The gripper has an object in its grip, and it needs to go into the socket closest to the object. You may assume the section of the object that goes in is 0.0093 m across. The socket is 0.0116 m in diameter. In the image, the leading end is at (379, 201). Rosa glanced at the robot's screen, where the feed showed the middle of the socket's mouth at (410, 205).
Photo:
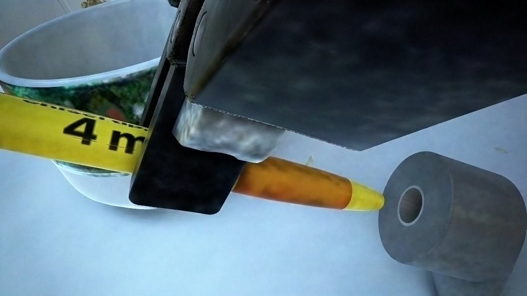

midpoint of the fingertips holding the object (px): (177, 174)
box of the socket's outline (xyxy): [399, 188, 422, 223]
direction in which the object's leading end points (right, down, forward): [0.89, 0.22, 0.40]
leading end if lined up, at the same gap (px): (382, 197)
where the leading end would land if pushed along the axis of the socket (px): (407, 209)
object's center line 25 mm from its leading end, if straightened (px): (308, 180)
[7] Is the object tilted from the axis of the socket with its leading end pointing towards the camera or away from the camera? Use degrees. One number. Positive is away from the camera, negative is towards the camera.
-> +11
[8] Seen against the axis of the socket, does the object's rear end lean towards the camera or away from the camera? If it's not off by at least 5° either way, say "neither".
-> towards
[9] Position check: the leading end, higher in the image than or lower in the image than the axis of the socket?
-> lower
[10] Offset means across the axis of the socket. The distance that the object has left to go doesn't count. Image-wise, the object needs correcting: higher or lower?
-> Higher
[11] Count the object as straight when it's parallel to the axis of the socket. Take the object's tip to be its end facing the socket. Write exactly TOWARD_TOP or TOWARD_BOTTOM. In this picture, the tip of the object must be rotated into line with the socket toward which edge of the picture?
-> TOWARD_BOTTOM
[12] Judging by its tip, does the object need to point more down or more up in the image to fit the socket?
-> down
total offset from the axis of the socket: 1.8 mm
